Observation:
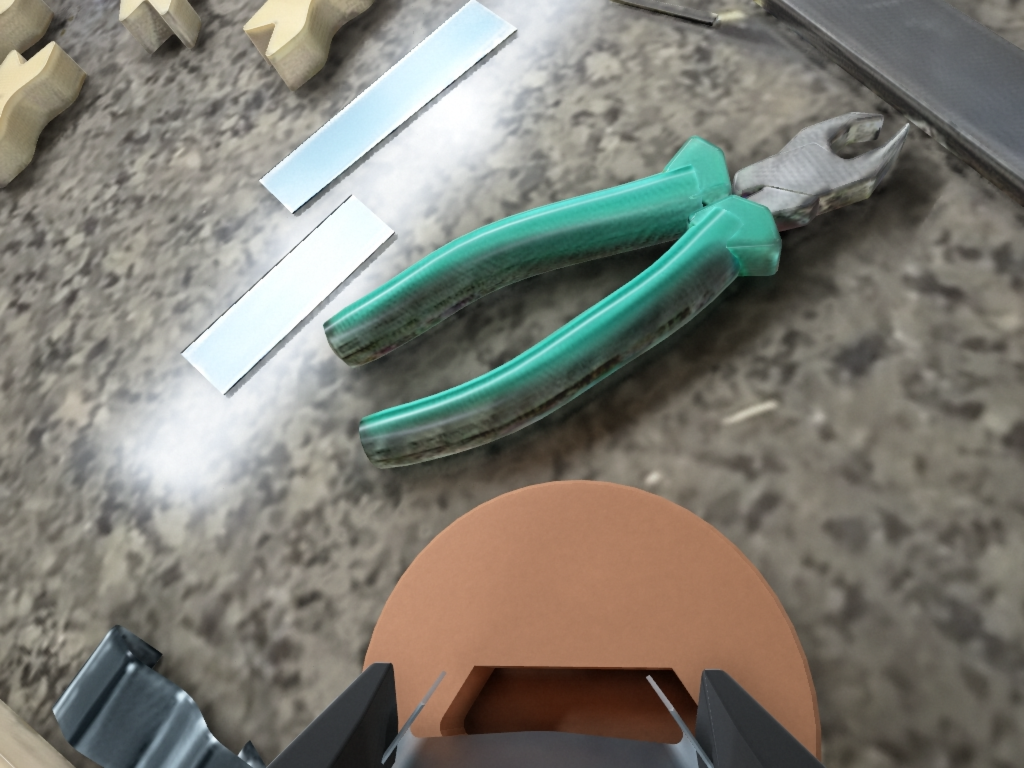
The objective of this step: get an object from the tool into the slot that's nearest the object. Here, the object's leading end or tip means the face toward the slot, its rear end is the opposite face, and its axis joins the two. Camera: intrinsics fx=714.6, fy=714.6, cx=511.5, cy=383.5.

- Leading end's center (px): [545, 708]
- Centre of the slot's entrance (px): [570, 705]
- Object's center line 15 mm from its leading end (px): [545, 733]
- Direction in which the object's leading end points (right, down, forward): [0.04, 0.20, 0.98]
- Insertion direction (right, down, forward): [0.24, 0.38, 0.89]
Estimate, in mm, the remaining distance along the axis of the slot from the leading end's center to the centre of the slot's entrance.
Unclear from nearly end-on: probably 0 to 15 mm. A look from the side would settle it.
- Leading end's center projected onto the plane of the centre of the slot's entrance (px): [554, 708]
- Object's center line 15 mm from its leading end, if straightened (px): [525, 711]
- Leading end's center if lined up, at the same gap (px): [562, 706]
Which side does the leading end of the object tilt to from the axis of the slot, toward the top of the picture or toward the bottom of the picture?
Up
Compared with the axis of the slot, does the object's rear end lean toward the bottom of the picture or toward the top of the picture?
Down
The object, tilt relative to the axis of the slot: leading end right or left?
Left
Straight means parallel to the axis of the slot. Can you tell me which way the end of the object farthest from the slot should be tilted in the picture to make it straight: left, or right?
Left
